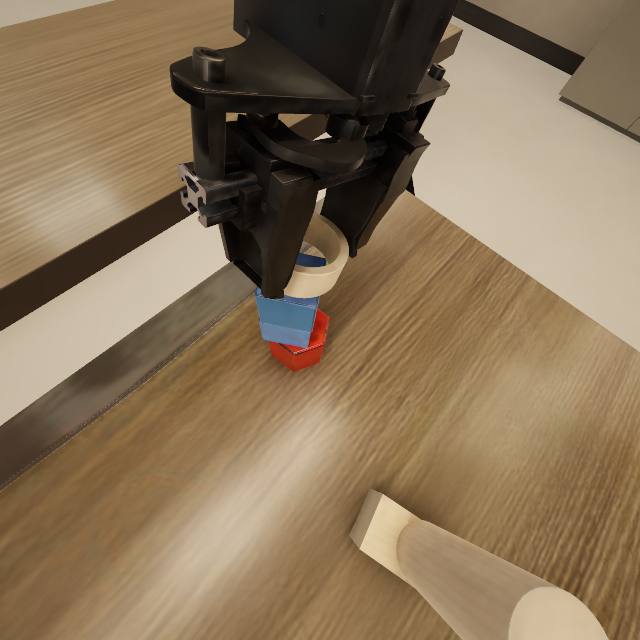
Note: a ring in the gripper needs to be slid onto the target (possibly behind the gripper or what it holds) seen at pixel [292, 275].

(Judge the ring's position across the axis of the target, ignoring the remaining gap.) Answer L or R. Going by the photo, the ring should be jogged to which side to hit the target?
L
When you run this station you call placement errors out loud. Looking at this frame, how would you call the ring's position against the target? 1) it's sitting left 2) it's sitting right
2
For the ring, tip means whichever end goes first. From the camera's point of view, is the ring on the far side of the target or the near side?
The far side
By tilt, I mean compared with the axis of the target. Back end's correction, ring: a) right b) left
b
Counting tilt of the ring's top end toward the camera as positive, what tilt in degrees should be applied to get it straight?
9°
